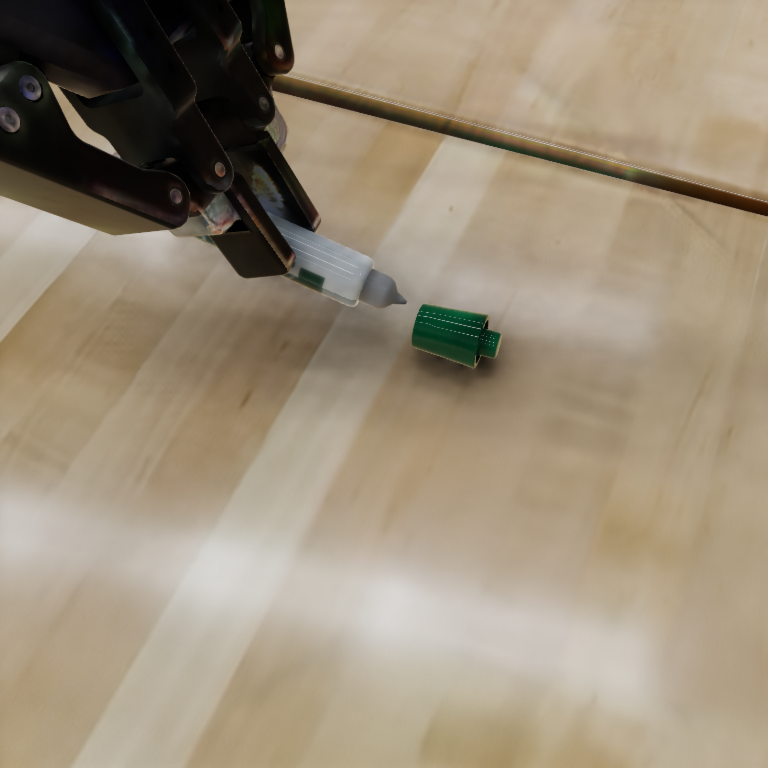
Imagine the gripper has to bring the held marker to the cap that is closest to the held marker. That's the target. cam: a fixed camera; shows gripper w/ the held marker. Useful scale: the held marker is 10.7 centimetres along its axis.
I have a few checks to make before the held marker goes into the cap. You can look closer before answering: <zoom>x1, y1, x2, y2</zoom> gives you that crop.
<zoom>240, 180, 450, 390</zoom>
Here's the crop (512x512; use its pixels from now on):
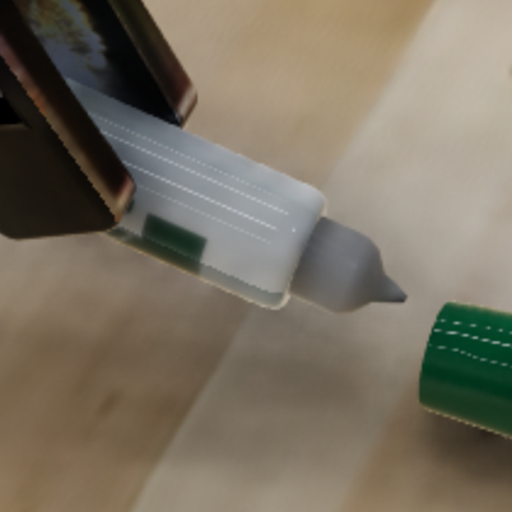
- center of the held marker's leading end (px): (405,299)
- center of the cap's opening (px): (435,353)
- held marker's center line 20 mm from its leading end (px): (272,240)
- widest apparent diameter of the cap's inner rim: 100 px
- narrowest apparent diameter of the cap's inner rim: 20 px
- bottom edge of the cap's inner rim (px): (422,402)
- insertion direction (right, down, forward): [0.94, 0.26, -0.22]
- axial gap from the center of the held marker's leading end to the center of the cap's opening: 5.8 mm
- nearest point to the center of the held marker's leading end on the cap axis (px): (394,343)
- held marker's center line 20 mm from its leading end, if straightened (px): (269,264)
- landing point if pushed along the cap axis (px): (446,310)

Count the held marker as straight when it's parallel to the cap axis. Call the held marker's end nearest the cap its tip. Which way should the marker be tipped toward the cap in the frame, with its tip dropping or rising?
rising

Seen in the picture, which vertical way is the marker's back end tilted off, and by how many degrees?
Up, 9°

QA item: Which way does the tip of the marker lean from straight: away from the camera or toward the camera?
The tip leans 11° away from the camera.

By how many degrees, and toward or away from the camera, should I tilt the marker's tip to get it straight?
11 degrees, toward the camera.
